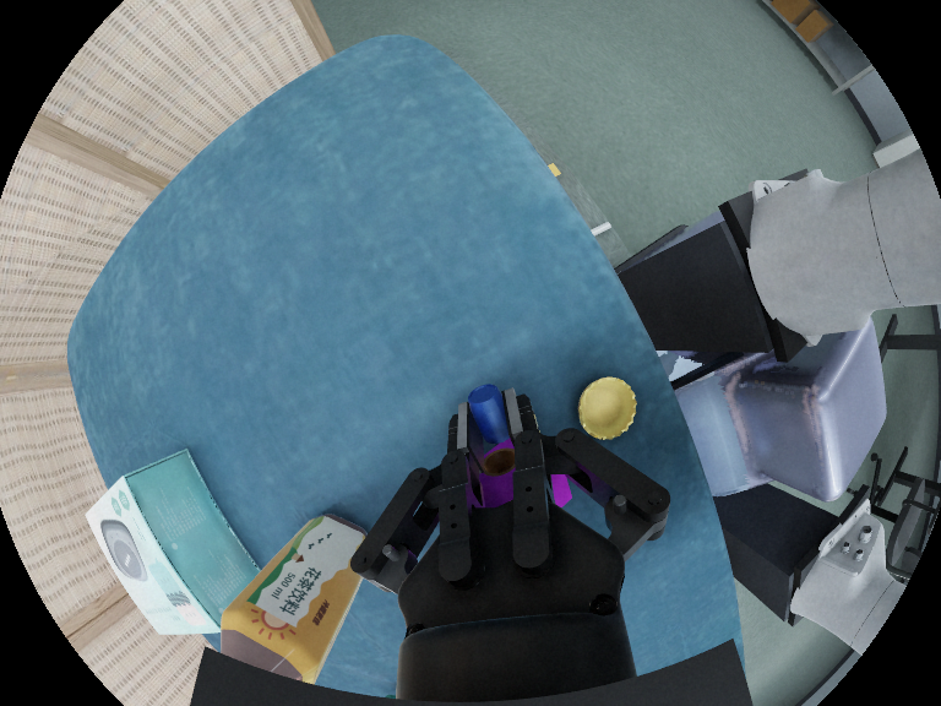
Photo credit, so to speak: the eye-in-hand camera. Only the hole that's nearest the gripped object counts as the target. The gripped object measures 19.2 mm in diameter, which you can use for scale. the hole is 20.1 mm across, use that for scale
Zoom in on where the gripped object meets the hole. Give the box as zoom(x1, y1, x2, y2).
zoom(420, 370, 560, 510)
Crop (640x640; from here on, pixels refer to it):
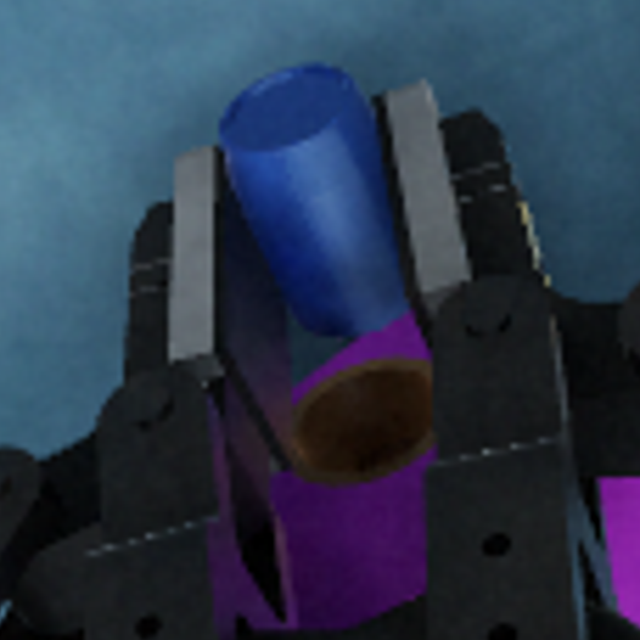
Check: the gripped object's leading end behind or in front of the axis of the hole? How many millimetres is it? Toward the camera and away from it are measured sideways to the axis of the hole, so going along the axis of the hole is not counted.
1.7 mm behind
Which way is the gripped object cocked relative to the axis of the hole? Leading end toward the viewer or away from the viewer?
away
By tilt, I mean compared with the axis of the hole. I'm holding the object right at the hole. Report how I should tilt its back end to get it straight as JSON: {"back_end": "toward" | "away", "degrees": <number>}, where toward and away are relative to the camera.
{"back_end": "away", "degrees": 5}
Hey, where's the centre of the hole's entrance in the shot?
(366, 418)
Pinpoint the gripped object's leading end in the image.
(362, 284)
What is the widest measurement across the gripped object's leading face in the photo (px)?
153
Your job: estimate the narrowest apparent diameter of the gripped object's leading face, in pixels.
95
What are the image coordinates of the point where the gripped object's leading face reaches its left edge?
(292, 315)
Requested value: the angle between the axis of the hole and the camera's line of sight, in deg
52
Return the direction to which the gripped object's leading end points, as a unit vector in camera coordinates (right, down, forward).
[0.35, 0.84, 0.42]
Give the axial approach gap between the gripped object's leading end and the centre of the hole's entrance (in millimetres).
18.8
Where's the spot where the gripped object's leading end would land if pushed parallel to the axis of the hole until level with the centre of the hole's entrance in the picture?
(407, 392)
